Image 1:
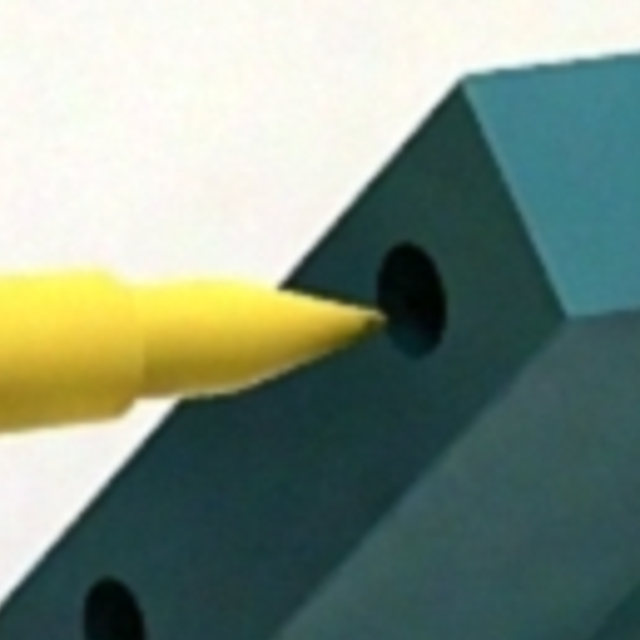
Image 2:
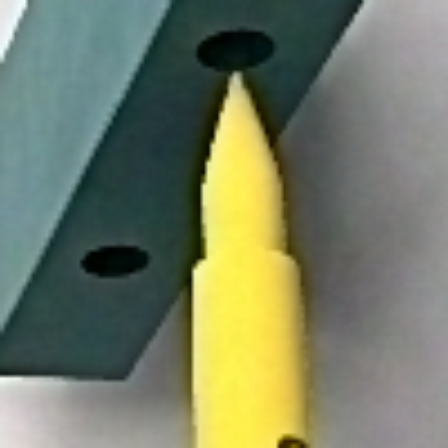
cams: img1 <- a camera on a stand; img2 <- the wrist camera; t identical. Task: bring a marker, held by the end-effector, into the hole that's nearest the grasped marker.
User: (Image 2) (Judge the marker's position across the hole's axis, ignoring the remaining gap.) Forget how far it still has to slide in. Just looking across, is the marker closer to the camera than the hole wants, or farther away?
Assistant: farther away
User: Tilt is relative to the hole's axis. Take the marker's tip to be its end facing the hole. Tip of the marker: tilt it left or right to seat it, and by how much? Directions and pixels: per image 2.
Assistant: Left by 3°
